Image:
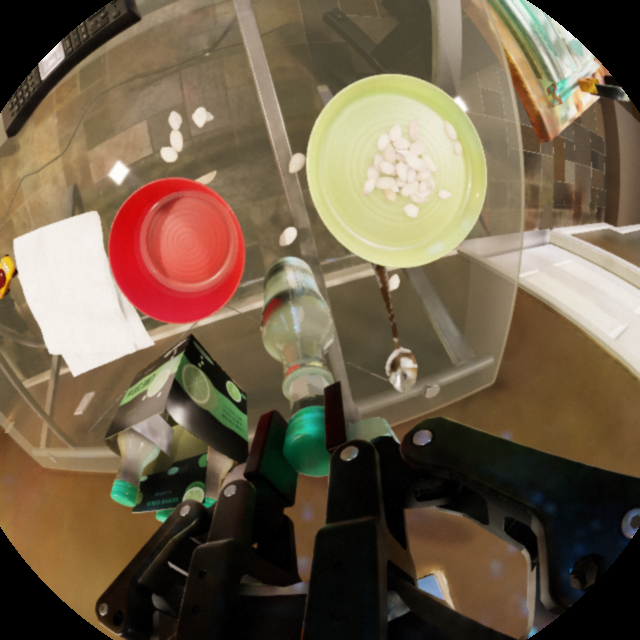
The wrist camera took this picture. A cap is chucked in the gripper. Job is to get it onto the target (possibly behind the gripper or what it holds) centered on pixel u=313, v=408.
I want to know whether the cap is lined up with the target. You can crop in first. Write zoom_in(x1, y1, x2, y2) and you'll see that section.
zoom_in(260, 390, 370, 500)
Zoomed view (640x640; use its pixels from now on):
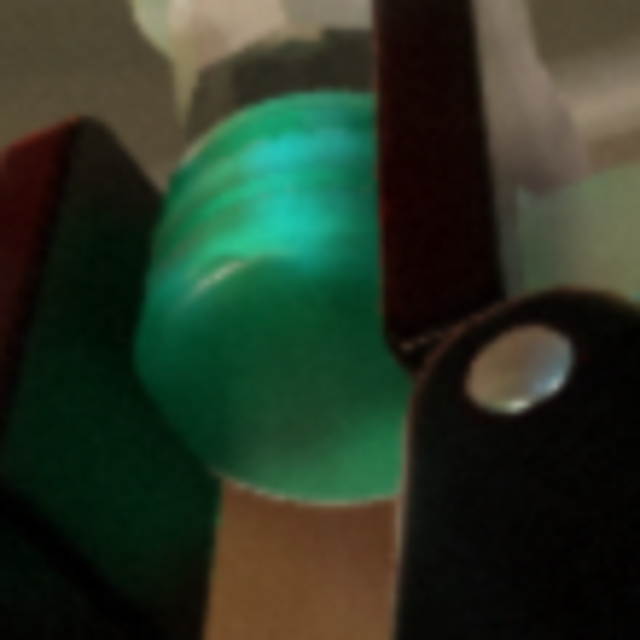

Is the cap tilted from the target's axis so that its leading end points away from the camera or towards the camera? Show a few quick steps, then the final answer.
If it were straight, the cap would be seen about 55° from end-on
It's seen about 36° from end-on
Its rear end leans 55 - 36 = 19° towards the camera, so its leading end points away from the camera
Final answer: away

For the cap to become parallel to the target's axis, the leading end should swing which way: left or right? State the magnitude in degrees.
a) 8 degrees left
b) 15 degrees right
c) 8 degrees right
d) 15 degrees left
a

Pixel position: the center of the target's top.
[309, 110]

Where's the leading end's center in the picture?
[334, 235]

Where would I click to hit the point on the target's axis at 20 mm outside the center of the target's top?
[353, 320]

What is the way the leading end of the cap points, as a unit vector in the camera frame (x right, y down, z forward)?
[0.01, -0.21, 0.98]

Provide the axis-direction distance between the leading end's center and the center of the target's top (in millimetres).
12.4

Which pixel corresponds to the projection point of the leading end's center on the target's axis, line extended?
[335, 235]

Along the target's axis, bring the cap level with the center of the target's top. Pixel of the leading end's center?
[308, 109]
